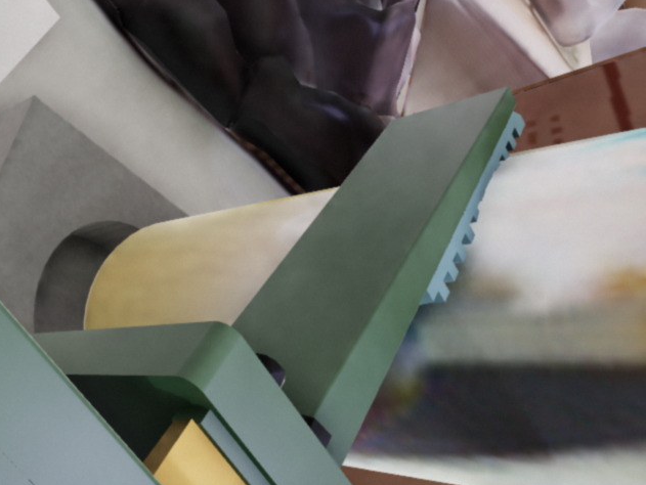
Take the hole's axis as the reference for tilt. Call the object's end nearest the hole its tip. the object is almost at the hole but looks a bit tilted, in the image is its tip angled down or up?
its tip is angled up.
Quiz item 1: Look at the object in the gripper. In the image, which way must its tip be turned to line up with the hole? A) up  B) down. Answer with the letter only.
B
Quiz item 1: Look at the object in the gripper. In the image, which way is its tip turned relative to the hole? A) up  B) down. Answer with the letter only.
A
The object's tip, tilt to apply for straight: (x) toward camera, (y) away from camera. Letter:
x
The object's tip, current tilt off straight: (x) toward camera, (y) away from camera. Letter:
y
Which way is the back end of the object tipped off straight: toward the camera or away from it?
The back end is tipped toward the camera.
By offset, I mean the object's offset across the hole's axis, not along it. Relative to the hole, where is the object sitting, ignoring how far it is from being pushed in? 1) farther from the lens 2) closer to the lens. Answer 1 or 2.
1
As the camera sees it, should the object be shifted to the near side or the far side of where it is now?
the near side
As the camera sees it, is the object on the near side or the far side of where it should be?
the far side
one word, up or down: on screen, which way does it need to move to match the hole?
up
